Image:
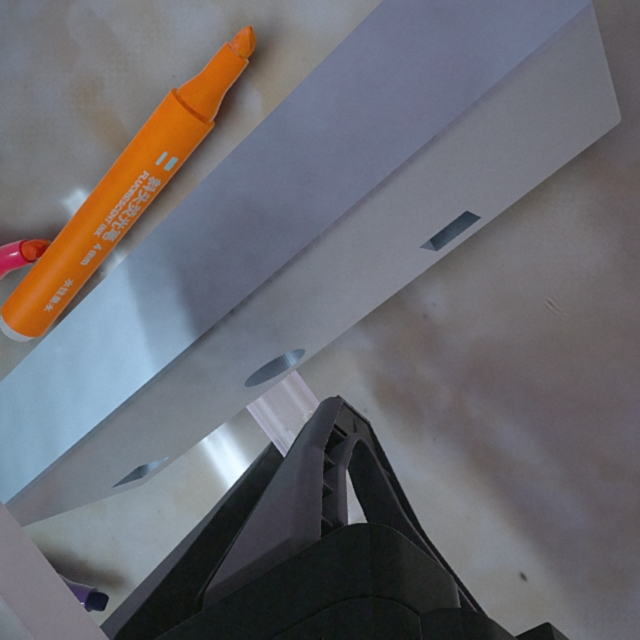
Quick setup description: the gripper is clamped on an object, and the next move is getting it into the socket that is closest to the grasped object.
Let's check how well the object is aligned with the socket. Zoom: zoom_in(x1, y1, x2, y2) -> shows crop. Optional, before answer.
zoom_in(130, 280, 450, 600)
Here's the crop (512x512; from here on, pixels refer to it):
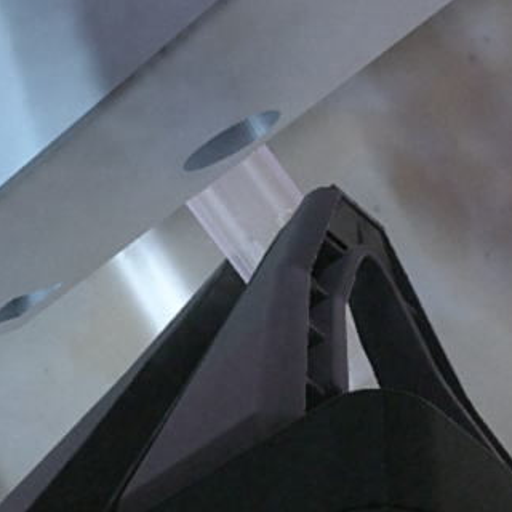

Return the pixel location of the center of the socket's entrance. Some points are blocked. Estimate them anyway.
[232, 140]

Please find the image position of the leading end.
[225, 173]

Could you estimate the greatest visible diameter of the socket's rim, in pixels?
113 px

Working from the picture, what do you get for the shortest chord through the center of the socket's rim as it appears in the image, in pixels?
25 px

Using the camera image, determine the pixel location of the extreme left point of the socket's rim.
[183, 169]

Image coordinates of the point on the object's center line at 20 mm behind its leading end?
[302, 278]

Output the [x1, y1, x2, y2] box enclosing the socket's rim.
[182, 110, 280, 171]

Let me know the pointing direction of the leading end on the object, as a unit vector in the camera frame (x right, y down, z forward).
[-0.60, -0.80, 0.03]

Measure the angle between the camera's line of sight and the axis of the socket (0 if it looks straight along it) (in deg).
77 deg

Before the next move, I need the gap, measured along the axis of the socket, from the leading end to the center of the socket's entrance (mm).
2.4 mm

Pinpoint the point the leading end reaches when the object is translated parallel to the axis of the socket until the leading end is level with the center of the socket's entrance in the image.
[217, 160]

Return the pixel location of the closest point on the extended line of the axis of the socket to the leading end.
[240, 154]

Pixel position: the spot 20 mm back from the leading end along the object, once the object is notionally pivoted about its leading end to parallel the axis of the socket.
[291, 286]

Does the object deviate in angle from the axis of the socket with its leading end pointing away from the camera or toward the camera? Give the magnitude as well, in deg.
Toward, 12 deg

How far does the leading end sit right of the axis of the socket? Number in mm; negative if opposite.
-3.4

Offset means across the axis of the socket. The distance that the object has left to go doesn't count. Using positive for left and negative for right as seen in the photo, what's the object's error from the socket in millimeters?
+3.4 mm

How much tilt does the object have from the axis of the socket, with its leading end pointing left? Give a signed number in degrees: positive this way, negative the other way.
6

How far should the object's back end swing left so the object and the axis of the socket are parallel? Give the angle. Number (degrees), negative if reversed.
6

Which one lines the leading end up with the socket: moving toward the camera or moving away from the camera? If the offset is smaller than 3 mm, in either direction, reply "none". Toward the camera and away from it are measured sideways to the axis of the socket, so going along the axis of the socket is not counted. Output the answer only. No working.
Toward

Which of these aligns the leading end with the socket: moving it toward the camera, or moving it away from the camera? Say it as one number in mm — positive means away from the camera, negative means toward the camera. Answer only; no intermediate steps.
-6.3

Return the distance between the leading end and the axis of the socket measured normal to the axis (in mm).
7.2 mm
